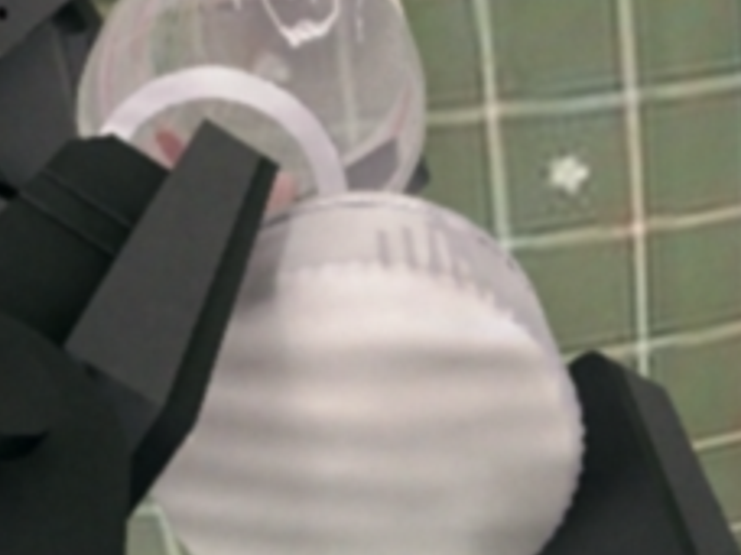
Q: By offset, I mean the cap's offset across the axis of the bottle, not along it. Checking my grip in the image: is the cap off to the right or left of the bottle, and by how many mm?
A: Right, 17.5 mm

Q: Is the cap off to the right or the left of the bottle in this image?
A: The right

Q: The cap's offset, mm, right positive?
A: 17.5 mm
